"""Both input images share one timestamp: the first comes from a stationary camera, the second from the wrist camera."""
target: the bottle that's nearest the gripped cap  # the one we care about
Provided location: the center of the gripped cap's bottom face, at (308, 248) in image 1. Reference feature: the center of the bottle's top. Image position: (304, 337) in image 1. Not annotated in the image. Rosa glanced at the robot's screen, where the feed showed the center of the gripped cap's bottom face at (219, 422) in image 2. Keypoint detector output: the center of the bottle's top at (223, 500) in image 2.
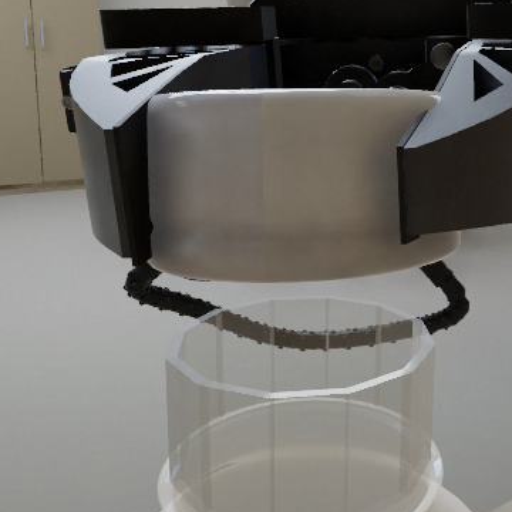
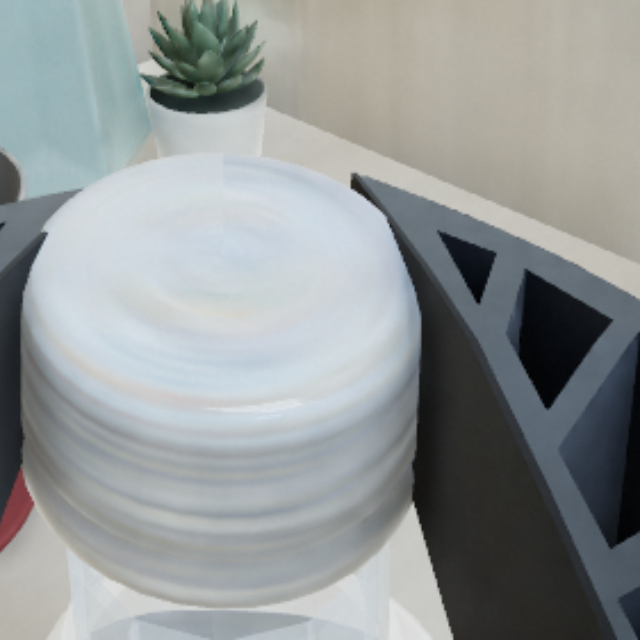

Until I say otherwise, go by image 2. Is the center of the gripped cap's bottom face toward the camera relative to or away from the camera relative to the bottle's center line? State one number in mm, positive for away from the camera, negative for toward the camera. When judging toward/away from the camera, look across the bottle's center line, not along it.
-1.9

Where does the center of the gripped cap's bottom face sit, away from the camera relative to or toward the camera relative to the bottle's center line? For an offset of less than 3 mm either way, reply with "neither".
neither

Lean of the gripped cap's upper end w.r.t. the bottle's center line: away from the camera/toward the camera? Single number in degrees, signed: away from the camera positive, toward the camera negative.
-5

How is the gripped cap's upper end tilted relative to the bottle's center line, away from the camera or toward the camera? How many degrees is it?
toward, 5 degrees

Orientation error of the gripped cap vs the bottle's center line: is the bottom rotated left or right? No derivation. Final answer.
left

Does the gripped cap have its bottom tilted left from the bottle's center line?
yes
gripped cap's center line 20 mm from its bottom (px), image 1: (302, 99)
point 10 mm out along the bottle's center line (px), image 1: (305, 266)
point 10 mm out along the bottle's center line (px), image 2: (219, 423)
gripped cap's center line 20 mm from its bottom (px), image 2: (221, 261)
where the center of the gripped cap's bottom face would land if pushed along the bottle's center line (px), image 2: (223, 515)
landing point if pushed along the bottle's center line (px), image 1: (307, 331)

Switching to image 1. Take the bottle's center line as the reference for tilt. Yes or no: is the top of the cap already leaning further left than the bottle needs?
yes
